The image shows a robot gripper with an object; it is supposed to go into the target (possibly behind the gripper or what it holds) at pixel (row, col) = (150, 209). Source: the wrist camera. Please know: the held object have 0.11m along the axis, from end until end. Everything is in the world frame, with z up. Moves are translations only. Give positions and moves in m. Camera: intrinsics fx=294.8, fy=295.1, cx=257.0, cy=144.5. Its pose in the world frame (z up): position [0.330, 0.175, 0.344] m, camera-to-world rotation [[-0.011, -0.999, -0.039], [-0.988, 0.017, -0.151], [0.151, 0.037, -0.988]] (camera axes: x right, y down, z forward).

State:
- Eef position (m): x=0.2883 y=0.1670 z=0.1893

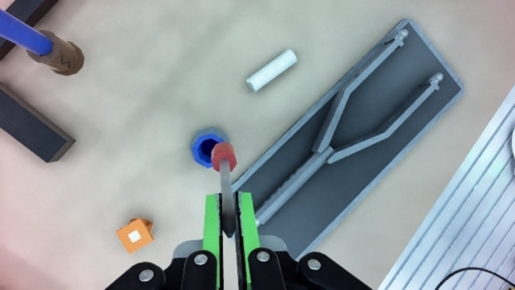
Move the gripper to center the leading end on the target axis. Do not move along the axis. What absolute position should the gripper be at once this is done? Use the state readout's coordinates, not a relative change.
x=0.2880 y=0.1782 z=0.1893
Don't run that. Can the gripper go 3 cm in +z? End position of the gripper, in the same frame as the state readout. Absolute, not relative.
x=0.2883 y=0.1670 z=0.2193
